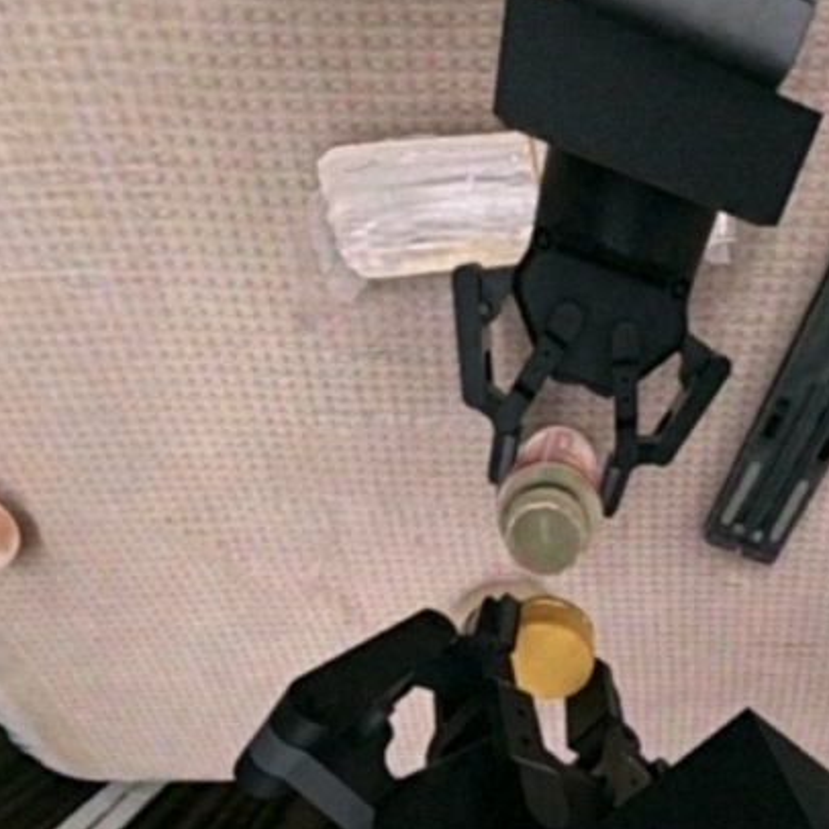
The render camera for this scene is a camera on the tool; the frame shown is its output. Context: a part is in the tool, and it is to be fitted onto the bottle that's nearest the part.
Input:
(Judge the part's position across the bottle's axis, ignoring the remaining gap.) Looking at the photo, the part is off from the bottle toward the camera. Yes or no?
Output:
No

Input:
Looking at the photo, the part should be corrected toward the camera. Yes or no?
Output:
Yes

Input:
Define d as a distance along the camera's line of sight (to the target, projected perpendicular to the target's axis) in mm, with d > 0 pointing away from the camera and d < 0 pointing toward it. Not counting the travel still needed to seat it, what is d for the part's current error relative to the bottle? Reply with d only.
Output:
30

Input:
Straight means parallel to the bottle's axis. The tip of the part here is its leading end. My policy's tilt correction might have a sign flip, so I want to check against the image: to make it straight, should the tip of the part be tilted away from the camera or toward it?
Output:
The tip should be tilted away from the camera.

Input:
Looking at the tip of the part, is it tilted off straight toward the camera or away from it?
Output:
Toward

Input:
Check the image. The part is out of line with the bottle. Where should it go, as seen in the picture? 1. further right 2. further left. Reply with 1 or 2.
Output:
2
